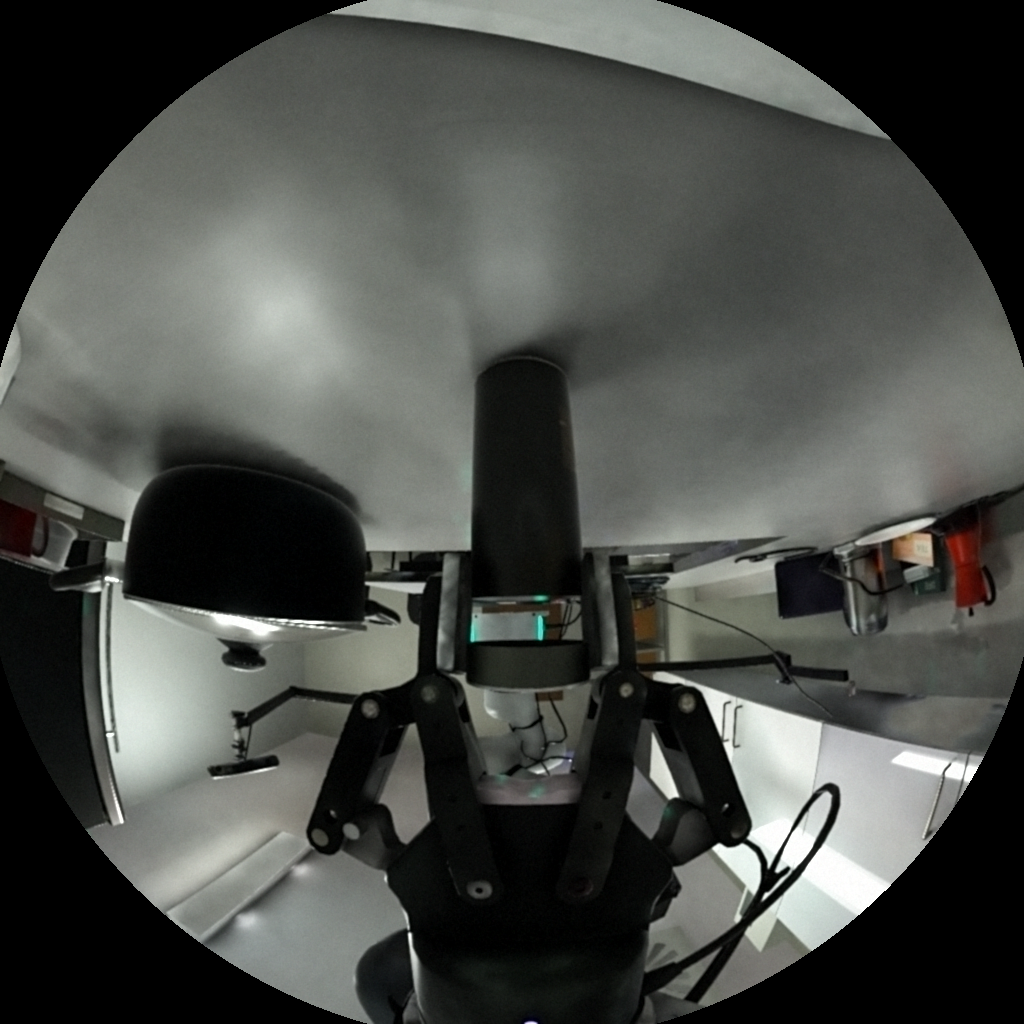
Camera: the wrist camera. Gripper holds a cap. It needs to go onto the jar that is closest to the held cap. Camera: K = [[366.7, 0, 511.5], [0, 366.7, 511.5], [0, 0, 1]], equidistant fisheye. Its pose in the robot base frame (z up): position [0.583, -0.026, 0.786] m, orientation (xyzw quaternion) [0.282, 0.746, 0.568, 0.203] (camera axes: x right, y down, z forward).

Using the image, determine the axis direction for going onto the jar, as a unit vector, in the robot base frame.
[0.00, 0.00, -1.00]

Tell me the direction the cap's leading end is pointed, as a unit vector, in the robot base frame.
[0.00, 0.02, -1.00]

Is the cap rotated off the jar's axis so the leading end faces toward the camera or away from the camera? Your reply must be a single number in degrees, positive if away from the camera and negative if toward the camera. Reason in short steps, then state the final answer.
If it were straight, the cap would be seen about 95° from end-on
It's seen about 94° from end-on
Its rear end leans 95 - 94 = 1° toward the camera, so its leading end points away from the camera
Answer: 1

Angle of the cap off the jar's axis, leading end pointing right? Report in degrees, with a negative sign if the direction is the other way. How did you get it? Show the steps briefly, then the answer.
Leading end at (527, 642)
10 mm back along its center line: (527, 672)
If it were straight, that would be at (528, 672)
The difference has a component of 0.3 px left
At about 3.09 px/mm, that's 0.3 / 3.09 = 0.1 mm
Its rear end leans asin(0.1 / 10) = 1° that way, so its leading end points right
Answer: 1

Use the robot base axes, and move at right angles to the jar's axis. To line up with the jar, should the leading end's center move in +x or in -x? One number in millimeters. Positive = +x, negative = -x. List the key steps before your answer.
Move right ≈ 0.4 mm, along [-0.79, 0.62, 0.00]
Move away from the camera ≈ 9.6 mm, along [0.62, 0.79, 0.00]
x: 0.4 × -0.79 + 9.6 × 0.62 = 5.6 mm
Answer: 5.6

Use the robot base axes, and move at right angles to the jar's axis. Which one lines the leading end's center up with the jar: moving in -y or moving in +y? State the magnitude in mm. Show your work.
Move right ≈ 0.4 mm, along [-0.79, 0.62, 0.00]
Move away from the camera ≈ 9.6 mm, along [0.62, 0.79, 0.00]
y: 0.4 × 0.62 + 9.6 × 0.79 = 7.8 mm
Answer: +y, 7.8 mm

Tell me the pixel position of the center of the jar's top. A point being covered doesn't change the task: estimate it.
(527, 599)

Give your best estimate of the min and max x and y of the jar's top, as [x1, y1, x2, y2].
[470, 595, 584, 601]

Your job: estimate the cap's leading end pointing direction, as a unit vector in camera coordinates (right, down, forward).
[-0.01, -0.96, 0.29]

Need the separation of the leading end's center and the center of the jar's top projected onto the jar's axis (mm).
14.8 mm

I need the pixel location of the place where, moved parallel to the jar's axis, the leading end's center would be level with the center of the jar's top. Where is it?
(526, 597)

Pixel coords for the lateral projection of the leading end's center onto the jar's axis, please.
(528, 640)

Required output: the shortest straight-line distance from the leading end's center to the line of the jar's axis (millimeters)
9.6 mm
